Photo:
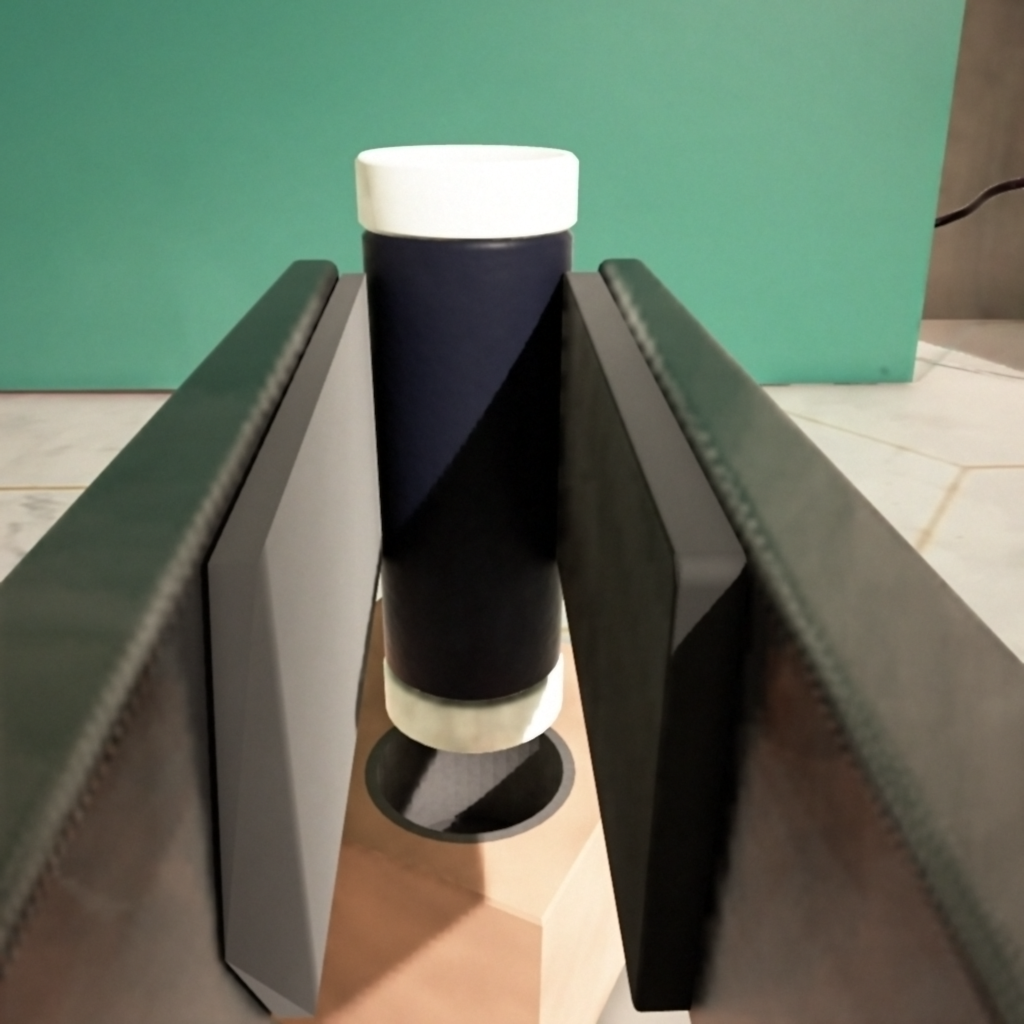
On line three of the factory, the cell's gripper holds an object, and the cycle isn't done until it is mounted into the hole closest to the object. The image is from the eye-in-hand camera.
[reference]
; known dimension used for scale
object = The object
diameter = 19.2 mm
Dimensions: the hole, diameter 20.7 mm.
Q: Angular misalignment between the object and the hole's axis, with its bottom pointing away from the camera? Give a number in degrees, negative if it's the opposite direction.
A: -1
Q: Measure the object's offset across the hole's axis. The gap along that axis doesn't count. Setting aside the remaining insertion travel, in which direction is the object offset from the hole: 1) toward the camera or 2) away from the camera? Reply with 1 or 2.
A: 2
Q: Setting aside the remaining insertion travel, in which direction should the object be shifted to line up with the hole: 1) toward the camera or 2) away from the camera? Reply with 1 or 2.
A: 1
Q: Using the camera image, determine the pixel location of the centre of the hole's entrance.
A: [470, 766]
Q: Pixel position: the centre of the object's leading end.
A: [474, 700]
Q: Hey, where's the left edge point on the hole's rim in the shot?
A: [377, 768]
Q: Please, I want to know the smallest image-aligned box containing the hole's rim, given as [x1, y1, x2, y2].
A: [377, 709, 563, 833]
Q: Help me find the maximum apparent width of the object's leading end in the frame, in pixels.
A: 175
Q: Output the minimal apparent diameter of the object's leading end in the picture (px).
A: 102
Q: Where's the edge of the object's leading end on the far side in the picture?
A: [473, 653]
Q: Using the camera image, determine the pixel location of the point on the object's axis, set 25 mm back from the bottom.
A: [471, 492]
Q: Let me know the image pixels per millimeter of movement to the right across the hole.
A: 9.0
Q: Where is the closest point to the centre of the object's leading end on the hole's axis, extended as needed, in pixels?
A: [470, 712]
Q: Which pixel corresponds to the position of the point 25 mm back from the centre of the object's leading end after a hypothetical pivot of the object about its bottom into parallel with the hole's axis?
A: [472, 494]
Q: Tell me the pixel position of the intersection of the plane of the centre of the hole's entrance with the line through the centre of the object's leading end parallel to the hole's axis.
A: [474, 754]
